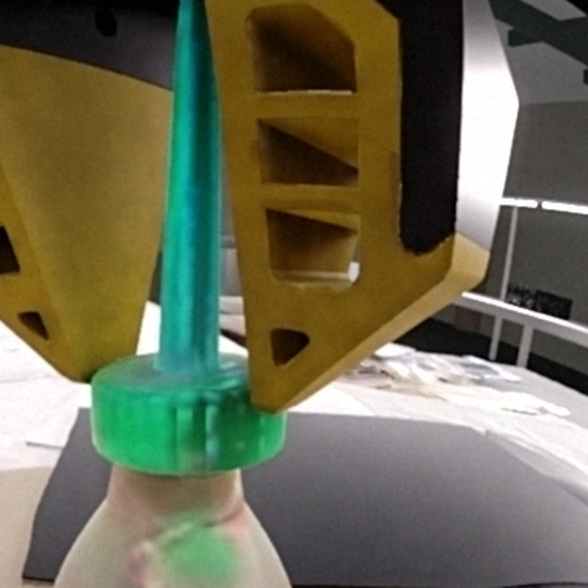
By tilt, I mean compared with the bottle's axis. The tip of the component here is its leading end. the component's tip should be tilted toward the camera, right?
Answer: yes

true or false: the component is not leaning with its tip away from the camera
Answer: false

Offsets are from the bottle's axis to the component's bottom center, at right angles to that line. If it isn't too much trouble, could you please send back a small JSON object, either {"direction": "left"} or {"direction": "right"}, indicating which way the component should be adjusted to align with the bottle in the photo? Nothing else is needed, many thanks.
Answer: {"direction": "left"}

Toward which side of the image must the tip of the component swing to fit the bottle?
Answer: Left

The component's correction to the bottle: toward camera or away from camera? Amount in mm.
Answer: Away from camera, 14.7 mm.
